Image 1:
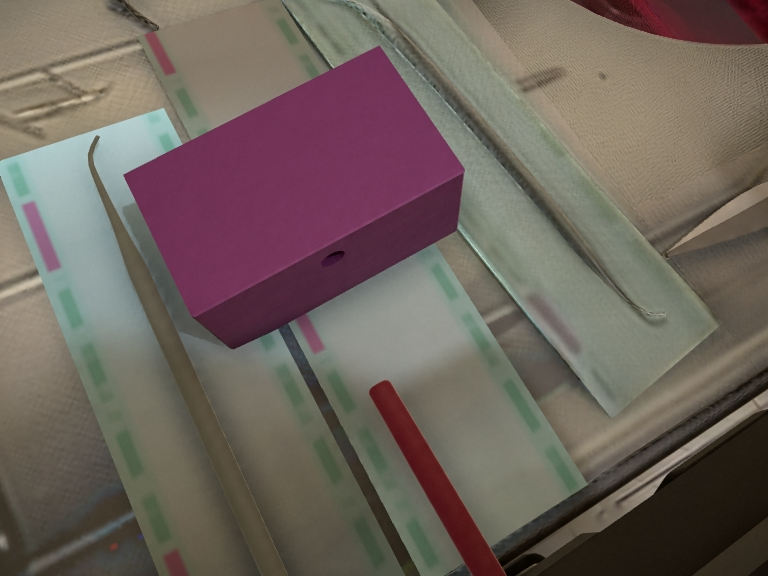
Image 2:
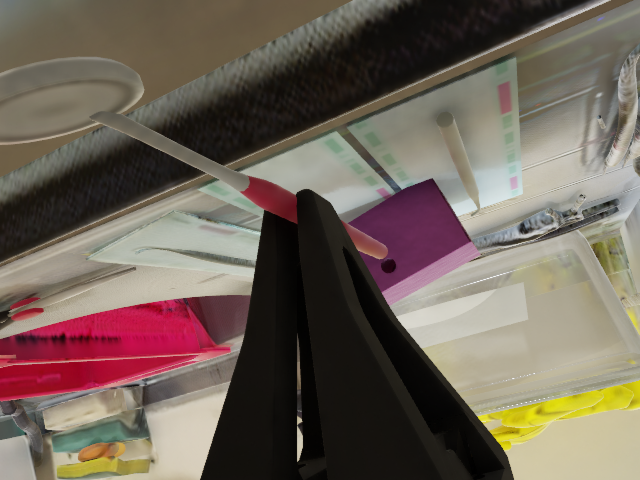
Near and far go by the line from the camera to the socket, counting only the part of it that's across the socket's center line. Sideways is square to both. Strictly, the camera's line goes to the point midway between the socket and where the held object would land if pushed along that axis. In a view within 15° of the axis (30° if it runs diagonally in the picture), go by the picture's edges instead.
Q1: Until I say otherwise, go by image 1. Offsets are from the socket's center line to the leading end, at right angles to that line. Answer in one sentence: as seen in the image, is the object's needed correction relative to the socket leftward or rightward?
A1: Its needed correction is rightward.
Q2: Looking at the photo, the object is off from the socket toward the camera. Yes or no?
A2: Yes
